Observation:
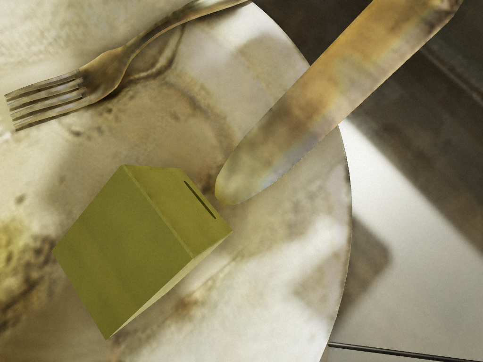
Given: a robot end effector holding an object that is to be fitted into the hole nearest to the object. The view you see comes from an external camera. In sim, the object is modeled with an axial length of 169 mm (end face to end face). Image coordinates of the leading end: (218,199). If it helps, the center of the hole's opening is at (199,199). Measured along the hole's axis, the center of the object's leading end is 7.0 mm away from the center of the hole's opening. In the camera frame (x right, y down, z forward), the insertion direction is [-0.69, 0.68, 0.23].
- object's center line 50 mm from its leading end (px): (337,84)
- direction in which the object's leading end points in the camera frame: [-0.70, 0.67, 0.25]
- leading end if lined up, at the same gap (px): (212,186)
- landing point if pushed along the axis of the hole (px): (204,213)
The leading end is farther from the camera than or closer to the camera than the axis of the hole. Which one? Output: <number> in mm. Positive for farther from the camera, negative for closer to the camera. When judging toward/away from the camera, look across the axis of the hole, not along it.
-5.1
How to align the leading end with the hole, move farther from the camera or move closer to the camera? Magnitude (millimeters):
farther, 5.1 mm
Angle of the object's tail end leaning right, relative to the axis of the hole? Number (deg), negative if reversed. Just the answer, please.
0.7
